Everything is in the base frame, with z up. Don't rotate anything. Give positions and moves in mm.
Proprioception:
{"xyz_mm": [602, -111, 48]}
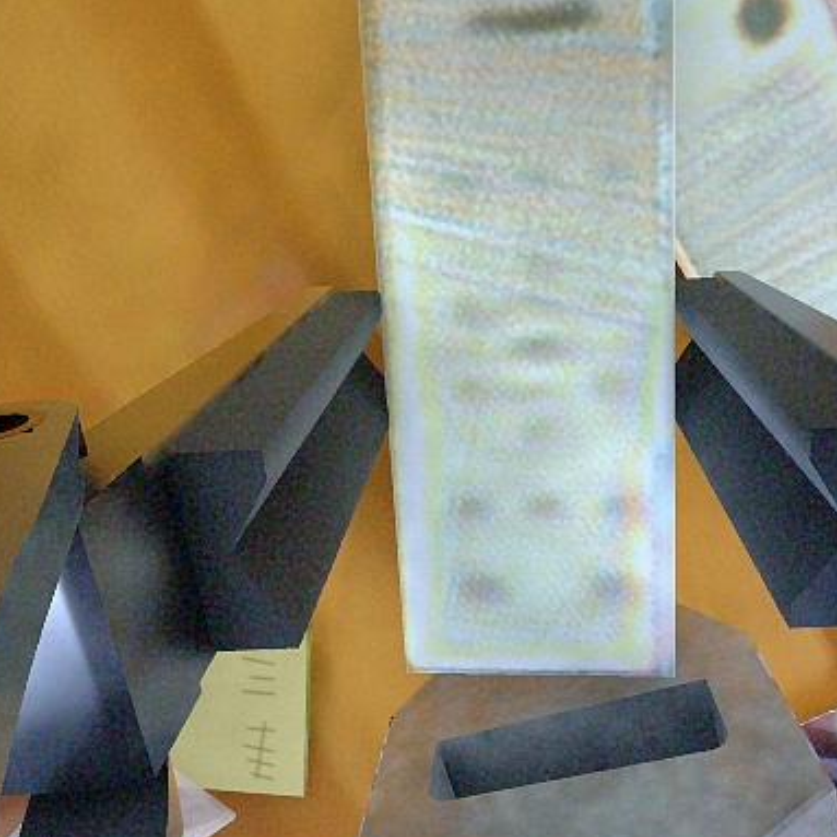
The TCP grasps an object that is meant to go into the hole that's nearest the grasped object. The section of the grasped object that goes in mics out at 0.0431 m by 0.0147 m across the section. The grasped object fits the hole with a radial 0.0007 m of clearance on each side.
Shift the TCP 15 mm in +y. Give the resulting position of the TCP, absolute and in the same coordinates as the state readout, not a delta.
[602, -96, 48]
